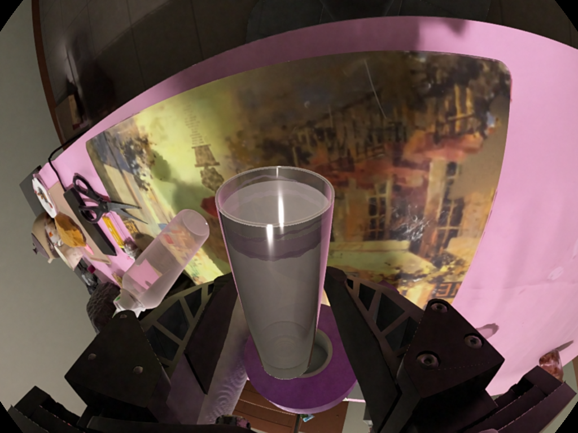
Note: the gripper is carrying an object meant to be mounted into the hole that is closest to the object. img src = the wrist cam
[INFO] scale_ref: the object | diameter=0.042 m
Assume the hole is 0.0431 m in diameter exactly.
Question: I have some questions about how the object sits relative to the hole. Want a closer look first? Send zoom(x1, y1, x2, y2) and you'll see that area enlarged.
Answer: zoom(150, 183, 400, 433)
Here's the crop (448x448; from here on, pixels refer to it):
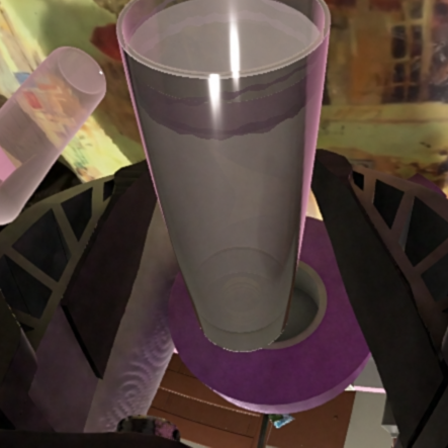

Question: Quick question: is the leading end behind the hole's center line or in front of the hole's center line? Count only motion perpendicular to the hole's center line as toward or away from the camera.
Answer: in front

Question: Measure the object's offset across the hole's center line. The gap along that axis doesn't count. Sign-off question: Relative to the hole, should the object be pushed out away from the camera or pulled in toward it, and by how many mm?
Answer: Out away from the camera, 1.7 mm

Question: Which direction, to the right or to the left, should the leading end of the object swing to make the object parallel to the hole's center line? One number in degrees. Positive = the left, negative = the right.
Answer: -8
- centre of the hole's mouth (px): [273, 300]
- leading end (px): [242, 309]
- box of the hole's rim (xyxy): [228, 261, 319, 342]
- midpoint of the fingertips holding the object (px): [233, 181]
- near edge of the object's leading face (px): [257, 349]
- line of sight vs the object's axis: 21°
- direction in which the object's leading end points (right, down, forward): [0.01, 0.82, 0.58]
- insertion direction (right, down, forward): [0.15, 0.81, 0.57]
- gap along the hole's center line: 6.3 mm
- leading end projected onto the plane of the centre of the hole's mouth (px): [244, 314]
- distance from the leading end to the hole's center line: 15.1 mm
